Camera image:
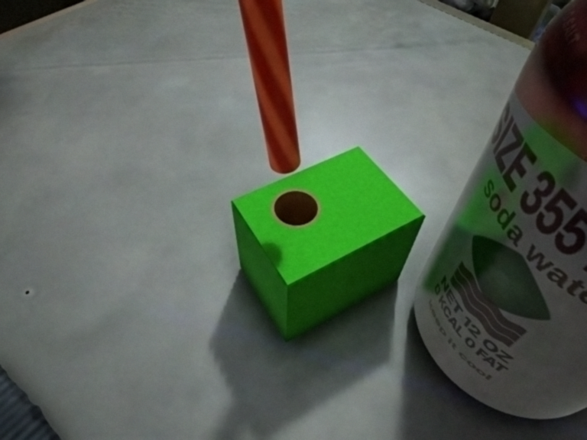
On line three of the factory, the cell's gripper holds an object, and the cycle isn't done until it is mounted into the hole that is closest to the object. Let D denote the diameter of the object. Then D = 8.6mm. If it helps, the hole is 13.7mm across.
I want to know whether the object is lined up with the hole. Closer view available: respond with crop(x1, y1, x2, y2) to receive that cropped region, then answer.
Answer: crop(180, 50, 400, 270)
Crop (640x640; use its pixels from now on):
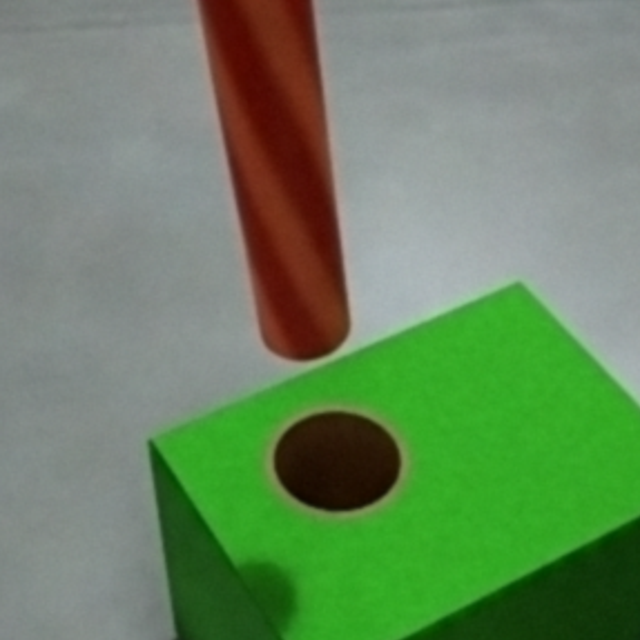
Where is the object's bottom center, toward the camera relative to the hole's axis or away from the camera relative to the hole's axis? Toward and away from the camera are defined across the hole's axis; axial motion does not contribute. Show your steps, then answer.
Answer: Bottom at (306, 332), hole at (337, 460)
Gap along the axis ≈ 20.8 mm
Pushed straight in, it lands at (304, 466)
Its miss has a component of 7.1 px toward the camera
Scale that way ≈ 7.29 px/mm
Offset = 7.1 / 7.29 = 1.0 mm
Answer: toward
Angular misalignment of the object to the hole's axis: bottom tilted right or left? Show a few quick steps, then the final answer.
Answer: Bottom at (306, 332)
20 mm back along its center line: (278, 155)
If it were straight, that would be at (308, 163)
The difference has a component of 29.5 px left
At about 12.11 px/mm, that's 29.5 / 12.11 = 2.4 mm
Its rear end leans asin(2.4 / 20) = 7° that way, so its bottom points right
Answer: right
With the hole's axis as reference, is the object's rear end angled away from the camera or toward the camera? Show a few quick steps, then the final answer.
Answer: Bottom at (306, 332)
20 mm back along its center line: (278, 155)
If it were straight, that would be at (308, 163)
The difference has a component of 8.9 px away from the camera
At about 7.85 px/mm, that's 8.9 / 7.85 = 1.1 mm
Its rear end leans asin(1.1 / 20) = 3° that way, so its bottom points toward the camera
Answer: away
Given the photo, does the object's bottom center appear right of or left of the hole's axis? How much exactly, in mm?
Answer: 3.5 mm left
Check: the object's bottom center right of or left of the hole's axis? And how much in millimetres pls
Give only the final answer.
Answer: 3.5 mm left
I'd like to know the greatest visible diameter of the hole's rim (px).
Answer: 127
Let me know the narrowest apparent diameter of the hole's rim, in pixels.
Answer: 99
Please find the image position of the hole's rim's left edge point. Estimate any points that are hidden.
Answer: (273, 458)
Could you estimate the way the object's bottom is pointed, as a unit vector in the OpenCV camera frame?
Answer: [0.10, 0.64, 0.76]
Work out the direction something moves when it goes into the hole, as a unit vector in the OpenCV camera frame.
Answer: [-0.02, 0.59, 0.80]
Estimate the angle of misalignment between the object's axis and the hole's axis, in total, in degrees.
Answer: 8
